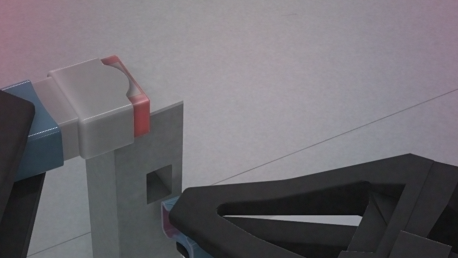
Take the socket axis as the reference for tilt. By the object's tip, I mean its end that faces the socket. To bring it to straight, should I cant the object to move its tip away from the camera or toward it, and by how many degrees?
Tip toward the camera, 4°

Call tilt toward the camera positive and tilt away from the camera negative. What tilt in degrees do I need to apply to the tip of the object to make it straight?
+4°

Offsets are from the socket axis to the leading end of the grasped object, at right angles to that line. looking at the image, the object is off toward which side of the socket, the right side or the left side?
the left side

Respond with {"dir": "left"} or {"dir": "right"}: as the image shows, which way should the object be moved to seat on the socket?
{"dir": "right"}

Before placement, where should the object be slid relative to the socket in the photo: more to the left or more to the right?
It should be slid more to the right.
